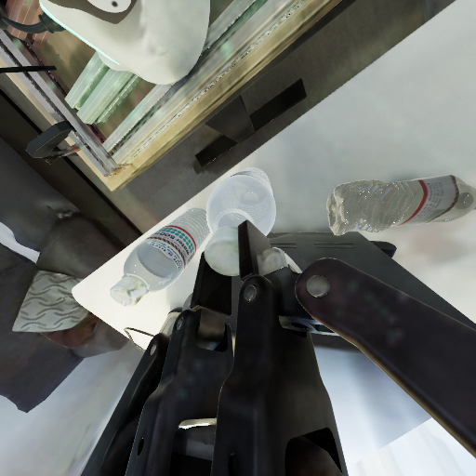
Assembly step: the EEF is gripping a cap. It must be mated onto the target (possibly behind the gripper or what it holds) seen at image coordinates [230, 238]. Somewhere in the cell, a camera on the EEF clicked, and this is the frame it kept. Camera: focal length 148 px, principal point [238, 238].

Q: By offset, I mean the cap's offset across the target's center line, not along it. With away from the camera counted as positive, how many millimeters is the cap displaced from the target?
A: 3.1 mm
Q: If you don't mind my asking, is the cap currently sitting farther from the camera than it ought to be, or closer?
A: farther
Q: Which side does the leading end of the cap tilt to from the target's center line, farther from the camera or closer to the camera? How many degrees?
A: 0°
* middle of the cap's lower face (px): [231, 245]
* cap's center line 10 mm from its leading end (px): [228, 254]
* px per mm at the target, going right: 1.6
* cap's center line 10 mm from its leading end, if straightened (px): [228, 254]
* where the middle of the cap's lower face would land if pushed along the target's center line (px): [232, 243]
